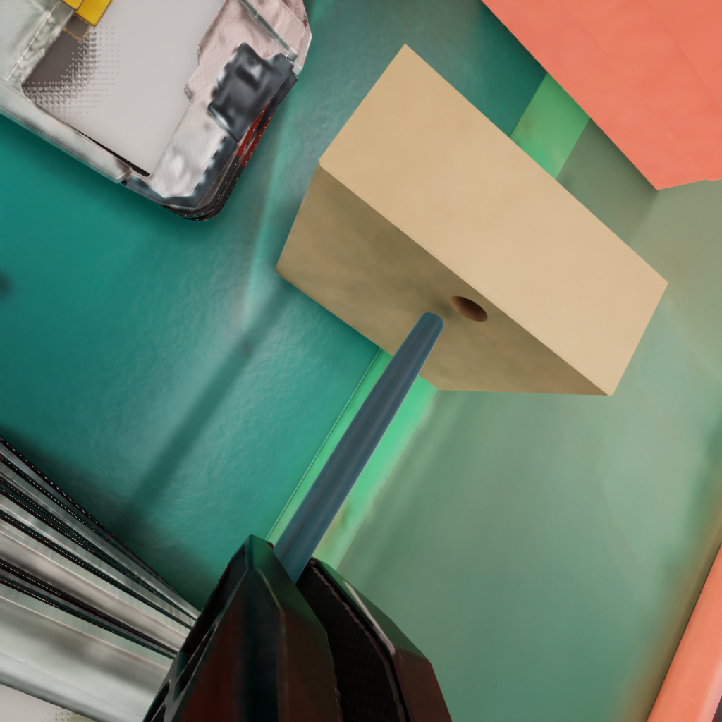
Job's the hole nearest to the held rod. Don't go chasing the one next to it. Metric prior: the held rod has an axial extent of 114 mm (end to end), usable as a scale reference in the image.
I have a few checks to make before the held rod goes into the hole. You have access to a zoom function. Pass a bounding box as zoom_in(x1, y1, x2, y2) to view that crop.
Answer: zoom_in(350, 250, 550, 450)
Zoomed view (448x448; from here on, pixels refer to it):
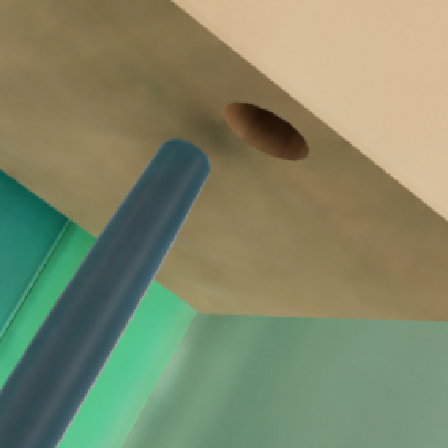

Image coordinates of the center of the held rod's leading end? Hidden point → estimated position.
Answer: [191, 149]

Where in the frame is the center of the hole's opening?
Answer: [265, 132]

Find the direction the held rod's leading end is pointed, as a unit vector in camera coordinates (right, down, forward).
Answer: [0.52, -0.83, 0.20]

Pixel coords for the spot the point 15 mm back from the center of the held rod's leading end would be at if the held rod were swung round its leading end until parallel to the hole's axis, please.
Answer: [108, 284]

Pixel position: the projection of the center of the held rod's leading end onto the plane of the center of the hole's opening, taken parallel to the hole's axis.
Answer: [208, 121]

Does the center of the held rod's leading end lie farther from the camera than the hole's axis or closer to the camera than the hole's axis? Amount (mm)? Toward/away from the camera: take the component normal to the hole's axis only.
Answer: 4 mm farther

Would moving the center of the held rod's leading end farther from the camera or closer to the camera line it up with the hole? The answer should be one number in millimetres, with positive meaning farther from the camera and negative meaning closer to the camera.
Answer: -4

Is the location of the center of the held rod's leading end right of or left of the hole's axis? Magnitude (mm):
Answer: 5 mm left

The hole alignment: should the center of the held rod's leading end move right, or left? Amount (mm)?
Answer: 5 mm right

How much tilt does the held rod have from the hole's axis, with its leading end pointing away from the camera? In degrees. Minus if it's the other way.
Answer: 0

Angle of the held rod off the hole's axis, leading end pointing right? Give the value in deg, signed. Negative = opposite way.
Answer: 0

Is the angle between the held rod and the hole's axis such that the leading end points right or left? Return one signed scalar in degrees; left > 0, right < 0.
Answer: 0
